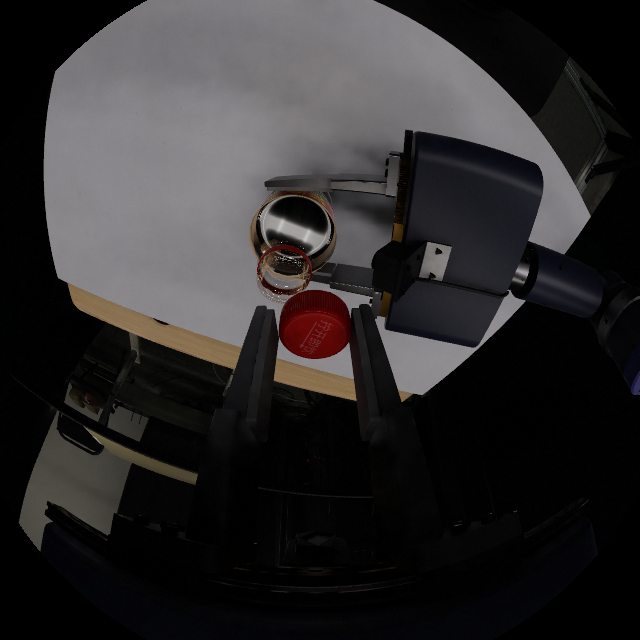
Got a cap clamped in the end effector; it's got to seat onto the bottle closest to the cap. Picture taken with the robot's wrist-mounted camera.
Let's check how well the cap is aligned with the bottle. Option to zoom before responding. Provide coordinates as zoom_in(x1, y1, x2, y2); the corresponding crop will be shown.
zoom_in(220, 210, 390, 380)
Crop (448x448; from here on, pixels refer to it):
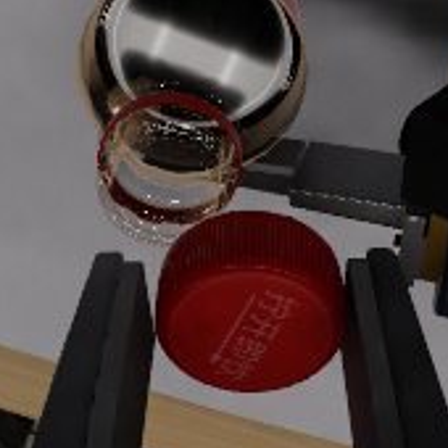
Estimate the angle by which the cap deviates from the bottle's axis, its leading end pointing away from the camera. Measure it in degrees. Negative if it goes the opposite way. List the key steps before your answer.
If it were straight, the cap would be seen about 42° from end-on
It's seen about 41° from end-on
Its rear end leans 42 - 41 = 1° closer to the camera, so its leading end points farther from the camera
Answer: 1
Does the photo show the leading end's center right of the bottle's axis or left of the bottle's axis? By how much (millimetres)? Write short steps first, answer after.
Leading end at [250, 282], bottle at [162, 197]
Gap along the axis ≈ 23.2 mm
Pushed straight on, it lands at [252, 201]
Its miss has a component of 90.7 px right
Scale that way ≈ 5.21 px/mm
Offset = 90.7 / 5.21 = 17.4 mm
Answer: right, 17.4 mm
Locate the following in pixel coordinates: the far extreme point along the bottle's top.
[158, 247]
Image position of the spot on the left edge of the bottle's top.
[97, 190]
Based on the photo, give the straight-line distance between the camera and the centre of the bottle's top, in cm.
12.8 cm
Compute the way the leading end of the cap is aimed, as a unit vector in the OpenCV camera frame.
[-0.01, -0.67, 0.75]
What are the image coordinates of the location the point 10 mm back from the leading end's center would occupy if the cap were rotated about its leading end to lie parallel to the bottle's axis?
[249, 325]
